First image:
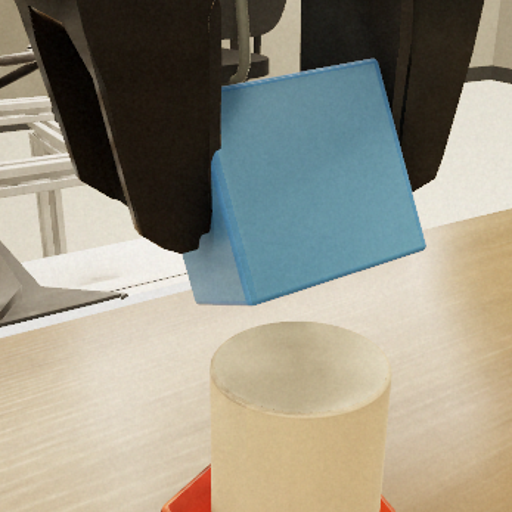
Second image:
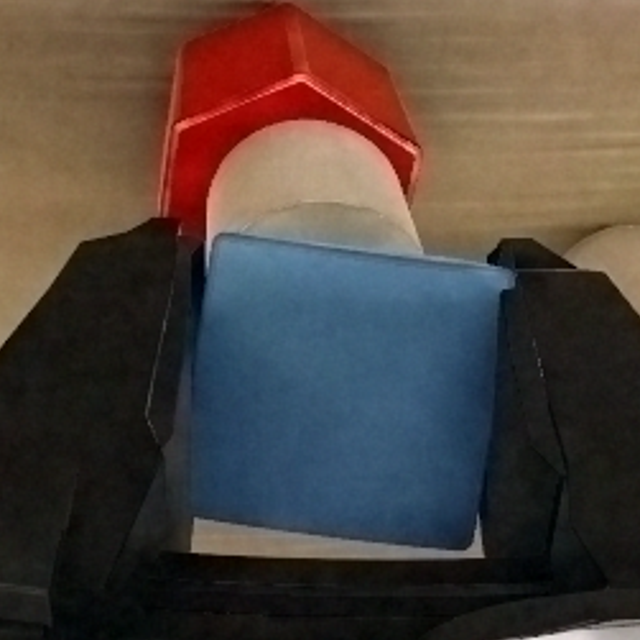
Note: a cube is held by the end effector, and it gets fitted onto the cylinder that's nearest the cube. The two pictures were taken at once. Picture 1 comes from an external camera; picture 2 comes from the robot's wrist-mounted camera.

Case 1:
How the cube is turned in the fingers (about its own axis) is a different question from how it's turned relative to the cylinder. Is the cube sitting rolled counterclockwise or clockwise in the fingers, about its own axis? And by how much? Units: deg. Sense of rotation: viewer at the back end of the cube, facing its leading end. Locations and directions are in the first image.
clockwise, 7°

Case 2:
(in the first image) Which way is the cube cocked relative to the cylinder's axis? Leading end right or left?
right

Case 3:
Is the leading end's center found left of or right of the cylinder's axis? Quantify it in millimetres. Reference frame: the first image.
0 mm

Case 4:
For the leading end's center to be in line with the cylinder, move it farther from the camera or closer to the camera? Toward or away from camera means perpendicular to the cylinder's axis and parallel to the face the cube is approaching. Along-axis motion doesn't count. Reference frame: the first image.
closer

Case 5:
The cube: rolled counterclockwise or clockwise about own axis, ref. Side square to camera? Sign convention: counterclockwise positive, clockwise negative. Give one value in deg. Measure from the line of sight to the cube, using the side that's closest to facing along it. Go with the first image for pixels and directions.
24

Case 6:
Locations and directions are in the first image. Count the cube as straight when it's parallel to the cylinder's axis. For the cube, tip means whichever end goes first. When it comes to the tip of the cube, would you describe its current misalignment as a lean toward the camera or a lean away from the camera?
Toward

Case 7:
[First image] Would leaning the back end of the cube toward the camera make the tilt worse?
No

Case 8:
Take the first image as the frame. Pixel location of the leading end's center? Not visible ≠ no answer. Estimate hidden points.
(304, 279)

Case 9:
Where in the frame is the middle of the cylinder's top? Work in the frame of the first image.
(300, 362)

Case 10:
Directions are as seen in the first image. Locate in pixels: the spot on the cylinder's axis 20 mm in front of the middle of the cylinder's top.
(304, 246)

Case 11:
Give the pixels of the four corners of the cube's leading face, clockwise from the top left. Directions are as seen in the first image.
(192, 306), (343, 259), (430, 249), (251, 307)

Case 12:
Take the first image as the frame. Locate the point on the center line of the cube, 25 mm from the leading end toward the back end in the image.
(260, 121)

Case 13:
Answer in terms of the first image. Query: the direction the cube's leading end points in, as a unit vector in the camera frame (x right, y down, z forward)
[0.27, 0.96, 0.06]

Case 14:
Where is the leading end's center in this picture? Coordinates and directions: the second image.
(332, 360)

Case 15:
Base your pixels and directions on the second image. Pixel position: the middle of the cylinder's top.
(319, 304)

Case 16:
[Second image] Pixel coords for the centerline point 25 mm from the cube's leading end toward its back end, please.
(339, 392)

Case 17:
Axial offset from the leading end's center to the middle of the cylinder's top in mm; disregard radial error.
14 mm

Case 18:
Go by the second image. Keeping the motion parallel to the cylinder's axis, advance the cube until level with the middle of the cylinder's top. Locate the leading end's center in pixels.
(323, 301)

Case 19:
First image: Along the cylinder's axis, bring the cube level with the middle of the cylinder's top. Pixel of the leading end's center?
(301, 360)
